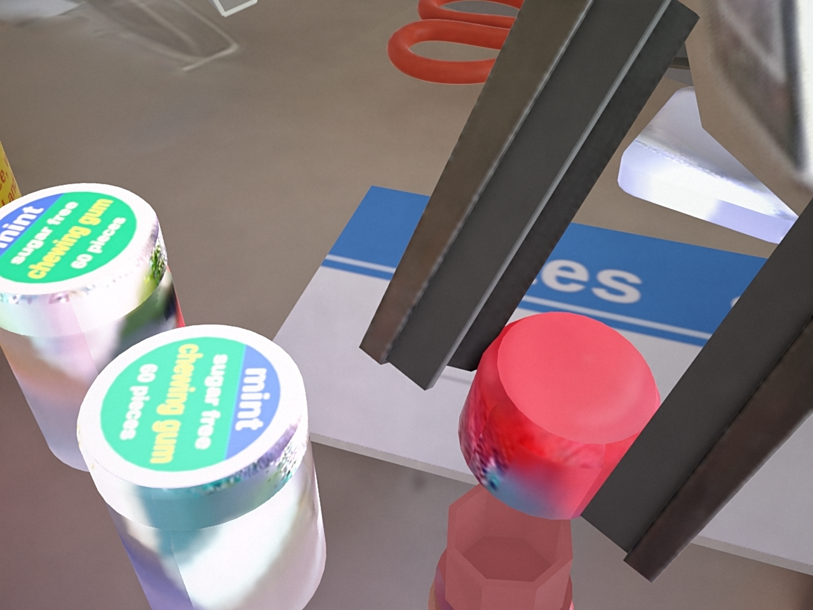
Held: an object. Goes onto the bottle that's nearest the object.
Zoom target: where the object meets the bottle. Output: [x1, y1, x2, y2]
[300, 190, 720, 610]
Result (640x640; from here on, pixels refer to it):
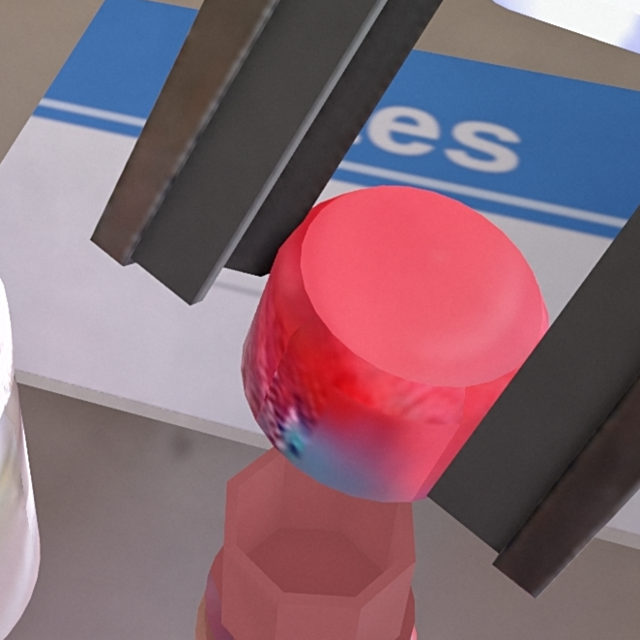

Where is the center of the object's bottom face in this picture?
(367, 384)

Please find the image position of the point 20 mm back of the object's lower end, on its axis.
(423, 276)

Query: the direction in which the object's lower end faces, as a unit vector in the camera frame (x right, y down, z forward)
[-0.16, 0.66, 0.74]

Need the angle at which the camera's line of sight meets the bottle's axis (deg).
33.0°

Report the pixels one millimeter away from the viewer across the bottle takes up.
7.3

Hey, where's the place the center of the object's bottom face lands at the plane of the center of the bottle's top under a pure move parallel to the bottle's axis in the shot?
(353, 480)

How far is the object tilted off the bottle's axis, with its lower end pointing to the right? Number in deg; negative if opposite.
-11.3

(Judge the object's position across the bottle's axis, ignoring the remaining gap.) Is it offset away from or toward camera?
Away

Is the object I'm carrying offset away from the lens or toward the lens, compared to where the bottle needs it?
It's offset away from the lens.

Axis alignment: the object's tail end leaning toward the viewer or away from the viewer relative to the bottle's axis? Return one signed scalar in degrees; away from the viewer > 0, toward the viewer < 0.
-3.3

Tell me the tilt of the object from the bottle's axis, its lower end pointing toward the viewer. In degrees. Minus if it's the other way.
-3.3
